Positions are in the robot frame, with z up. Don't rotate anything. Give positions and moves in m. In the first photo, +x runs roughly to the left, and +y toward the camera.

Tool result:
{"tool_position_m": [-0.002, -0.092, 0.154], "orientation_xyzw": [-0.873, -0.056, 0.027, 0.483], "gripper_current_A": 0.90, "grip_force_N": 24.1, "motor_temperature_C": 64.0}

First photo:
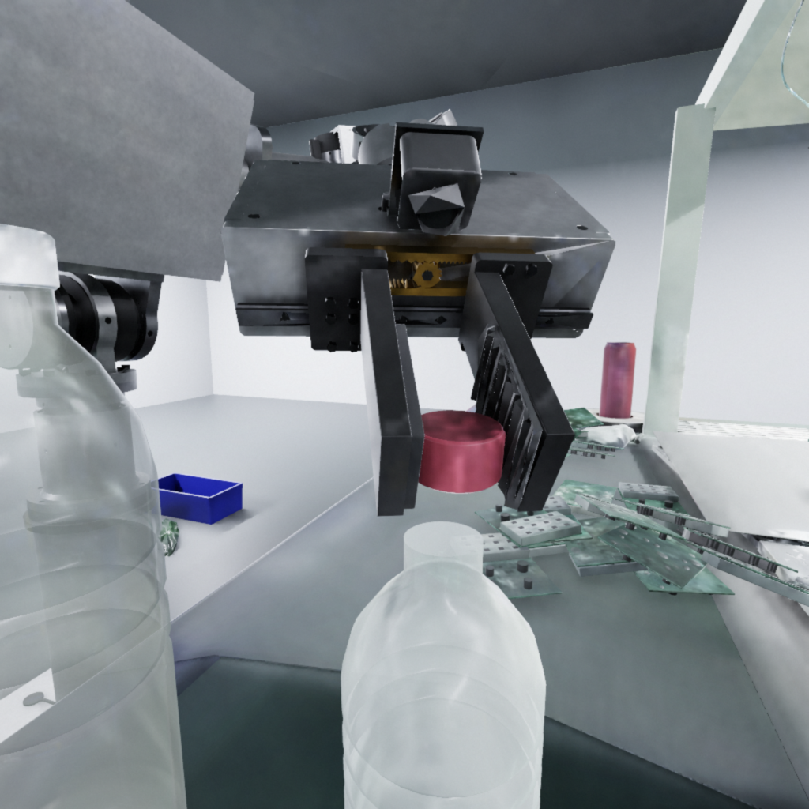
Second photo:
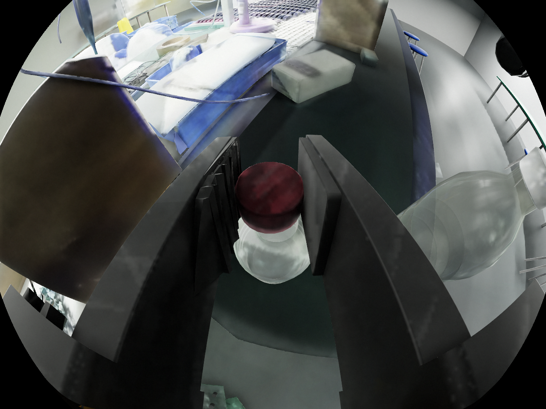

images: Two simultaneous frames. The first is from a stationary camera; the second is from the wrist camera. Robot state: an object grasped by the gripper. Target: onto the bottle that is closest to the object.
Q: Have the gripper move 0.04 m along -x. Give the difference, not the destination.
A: [-0.040, 0.000, 0.000]

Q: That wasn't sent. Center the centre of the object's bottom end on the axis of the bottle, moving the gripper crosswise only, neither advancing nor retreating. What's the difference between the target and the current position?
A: [0.003, 0.001, 0.000]
